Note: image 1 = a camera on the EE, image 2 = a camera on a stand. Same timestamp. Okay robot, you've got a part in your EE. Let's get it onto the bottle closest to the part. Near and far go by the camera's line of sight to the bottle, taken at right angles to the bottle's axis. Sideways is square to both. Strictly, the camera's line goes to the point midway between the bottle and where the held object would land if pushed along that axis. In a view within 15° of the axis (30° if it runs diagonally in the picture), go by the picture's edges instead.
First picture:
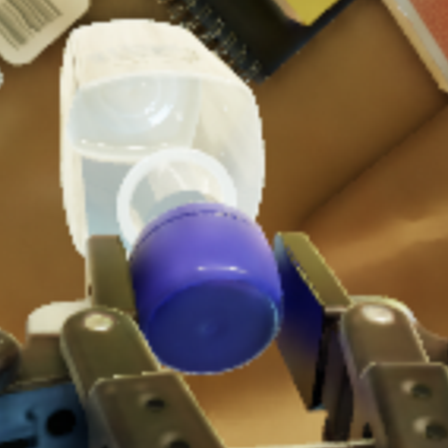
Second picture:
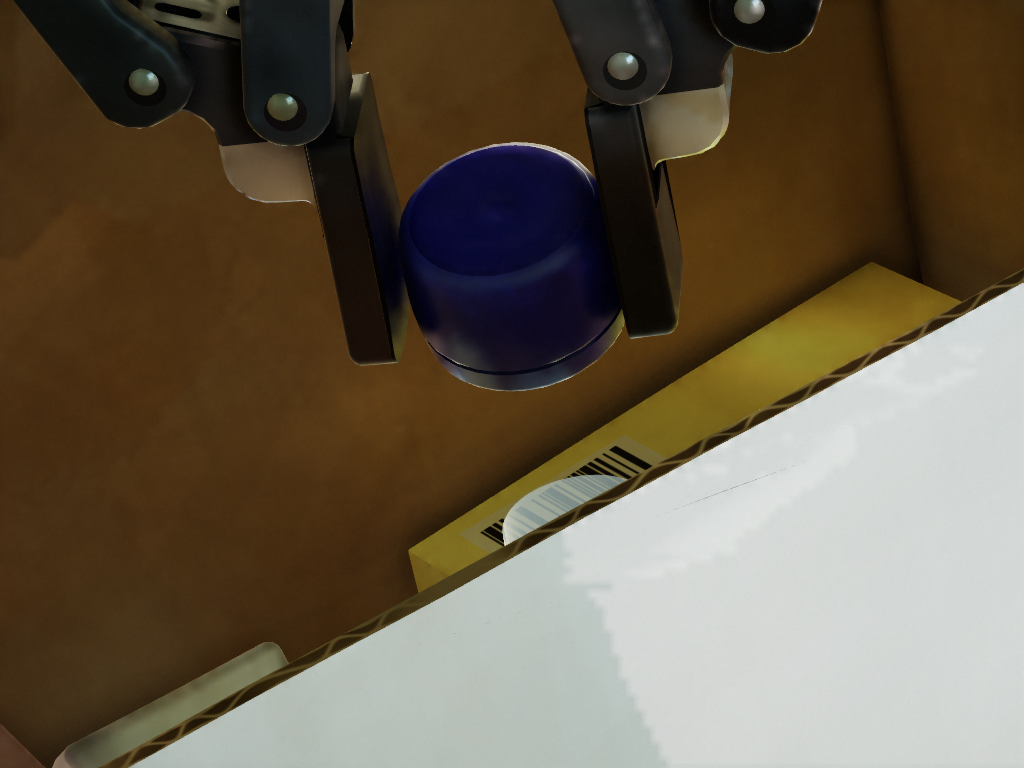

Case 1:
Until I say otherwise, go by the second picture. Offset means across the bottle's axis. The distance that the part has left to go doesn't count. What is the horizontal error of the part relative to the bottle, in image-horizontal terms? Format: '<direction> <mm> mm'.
left 1.2 mm
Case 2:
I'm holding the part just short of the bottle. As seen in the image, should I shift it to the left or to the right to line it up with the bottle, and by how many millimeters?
To the right, 1.2 mm
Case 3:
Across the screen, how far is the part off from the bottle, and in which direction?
1.2 mm to the left
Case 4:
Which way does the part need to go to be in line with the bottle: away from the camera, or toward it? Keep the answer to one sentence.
It needs to go toward the camera.
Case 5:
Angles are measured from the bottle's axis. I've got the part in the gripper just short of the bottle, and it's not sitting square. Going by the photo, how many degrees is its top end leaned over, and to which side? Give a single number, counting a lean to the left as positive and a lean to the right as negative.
3.4°
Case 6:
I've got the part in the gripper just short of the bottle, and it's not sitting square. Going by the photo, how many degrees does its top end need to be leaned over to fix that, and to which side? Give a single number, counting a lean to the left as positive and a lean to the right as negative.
-3.4°
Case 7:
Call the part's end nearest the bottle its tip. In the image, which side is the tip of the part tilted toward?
Right
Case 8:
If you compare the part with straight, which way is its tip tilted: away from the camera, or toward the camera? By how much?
Away from the camera, 14.6 degrees
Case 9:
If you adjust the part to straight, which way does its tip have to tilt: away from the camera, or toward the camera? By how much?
Toward the camera, 14.6 degrees
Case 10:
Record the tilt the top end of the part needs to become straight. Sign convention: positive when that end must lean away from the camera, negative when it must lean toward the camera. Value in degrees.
14.6°
